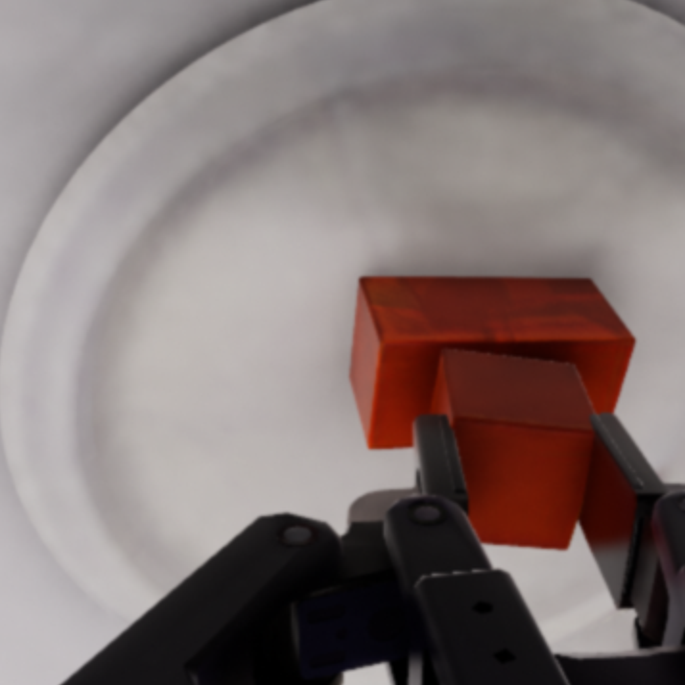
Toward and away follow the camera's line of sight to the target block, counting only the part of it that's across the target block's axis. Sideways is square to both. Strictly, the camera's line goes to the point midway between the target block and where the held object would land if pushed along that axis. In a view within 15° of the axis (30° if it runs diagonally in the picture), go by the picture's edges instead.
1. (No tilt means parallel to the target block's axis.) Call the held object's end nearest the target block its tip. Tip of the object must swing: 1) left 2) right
1

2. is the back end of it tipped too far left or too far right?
left

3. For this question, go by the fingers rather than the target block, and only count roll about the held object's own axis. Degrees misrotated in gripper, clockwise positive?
+7°

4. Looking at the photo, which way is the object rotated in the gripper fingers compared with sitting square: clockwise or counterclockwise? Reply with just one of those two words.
clockwise

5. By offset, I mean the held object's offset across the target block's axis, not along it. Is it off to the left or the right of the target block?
left

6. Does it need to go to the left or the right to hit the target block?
right

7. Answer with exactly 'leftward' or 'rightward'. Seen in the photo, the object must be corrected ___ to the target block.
rightward

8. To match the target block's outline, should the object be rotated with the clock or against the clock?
against

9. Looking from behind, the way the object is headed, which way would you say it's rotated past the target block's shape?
Clockwise.

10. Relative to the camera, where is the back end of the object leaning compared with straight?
Toward the camera
